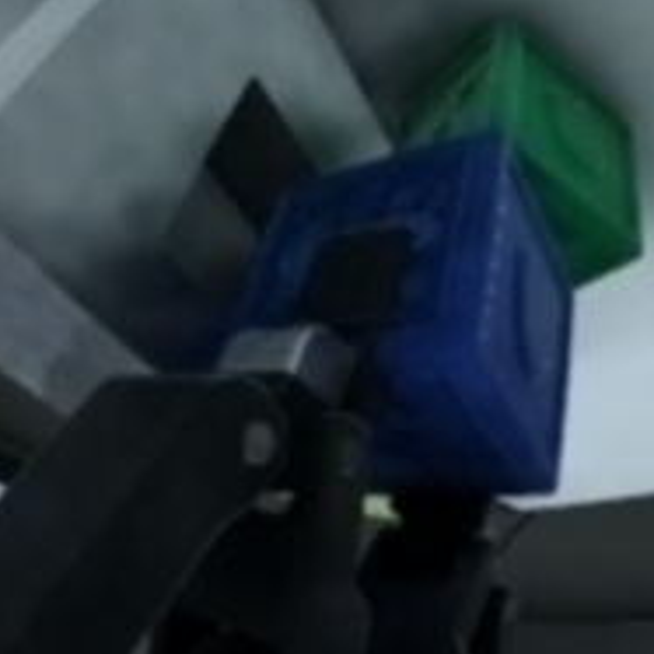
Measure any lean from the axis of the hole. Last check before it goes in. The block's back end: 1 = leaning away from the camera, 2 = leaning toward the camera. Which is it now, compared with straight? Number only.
2

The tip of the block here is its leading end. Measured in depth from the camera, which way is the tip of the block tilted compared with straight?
Away from the camera

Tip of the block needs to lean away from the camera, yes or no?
No

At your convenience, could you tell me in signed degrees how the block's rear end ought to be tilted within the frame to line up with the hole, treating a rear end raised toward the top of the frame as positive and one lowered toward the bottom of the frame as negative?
-4°

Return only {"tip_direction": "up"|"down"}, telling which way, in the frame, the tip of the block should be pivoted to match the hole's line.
{"tip_direction": "up"}

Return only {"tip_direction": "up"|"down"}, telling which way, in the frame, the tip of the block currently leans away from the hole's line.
{"tip_direction": "down"}

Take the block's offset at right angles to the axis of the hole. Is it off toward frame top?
No
